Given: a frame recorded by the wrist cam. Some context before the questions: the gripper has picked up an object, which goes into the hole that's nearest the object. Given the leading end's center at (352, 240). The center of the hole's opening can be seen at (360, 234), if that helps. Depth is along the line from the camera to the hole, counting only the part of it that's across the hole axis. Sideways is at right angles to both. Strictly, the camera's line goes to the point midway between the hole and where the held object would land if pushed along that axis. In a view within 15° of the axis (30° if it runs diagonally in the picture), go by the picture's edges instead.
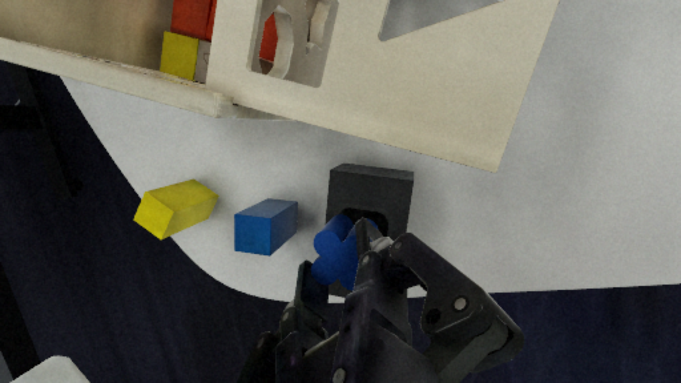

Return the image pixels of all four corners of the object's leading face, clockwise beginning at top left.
(330, 212), (379, 220), (373, 267), (326, 258)
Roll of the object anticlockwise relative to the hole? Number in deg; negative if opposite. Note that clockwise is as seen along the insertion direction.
0
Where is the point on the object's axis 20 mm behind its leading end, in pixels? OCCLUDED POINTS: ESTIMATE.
(346, 250)
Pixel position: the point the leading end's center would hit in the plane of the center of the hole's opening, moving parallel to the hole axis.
(352, 239)
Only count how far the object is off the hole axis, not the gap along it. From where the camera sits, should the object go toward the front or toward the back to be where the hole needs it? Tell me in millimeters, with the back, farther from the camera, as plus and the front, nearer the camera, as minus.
-6.1 mm
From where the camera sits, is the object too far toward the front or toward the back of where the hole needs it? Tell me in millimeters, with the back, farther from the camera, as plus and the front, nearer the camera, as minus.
+6.1 mm
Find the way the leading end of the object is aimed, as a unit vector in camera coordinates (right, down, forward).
[0.22, -0.18, 0.96]
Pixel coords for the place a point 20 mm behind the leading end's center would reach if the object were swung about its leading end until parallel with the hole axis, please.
(346, 250)
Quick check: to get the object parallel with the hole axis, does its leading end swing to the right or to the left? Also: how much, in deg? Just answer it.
left, 1°
